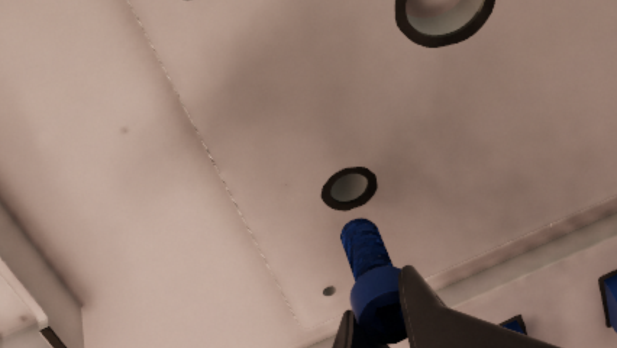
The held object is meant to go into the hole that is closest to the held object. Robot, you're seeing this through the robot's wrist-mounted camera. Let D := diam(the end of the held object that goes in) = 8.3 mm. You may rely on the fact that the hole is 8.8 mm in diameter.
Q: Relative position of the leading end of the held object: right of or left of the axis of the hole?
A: left
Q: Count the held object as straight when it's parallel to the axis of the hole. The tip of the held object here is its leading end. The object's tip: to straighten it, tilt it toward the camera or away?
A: Toward, by 10°.
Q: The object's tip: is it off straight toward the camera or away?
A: Away, by 10°.
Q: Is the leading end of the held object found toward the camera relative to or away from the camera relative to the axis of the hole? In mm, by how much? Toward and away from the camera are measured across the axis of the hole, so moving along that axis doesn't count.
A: away, 2 mm
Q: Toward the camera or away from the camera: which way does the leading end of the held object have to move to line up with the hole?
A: toward
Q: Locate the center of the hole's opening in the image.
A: (349, 188)
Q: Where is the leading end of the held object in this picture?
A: (359, 233)
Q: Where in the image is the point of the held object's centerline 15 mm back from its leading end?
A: (375, 275)
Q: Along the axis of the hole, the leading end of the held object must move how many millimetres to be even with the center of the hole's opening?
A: 12 mm
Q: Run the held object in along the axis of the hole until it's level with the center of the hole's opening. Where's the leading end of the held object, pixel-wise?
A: (343, 197)
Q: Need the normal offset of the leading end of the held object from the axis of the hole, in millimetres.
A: 3 mm
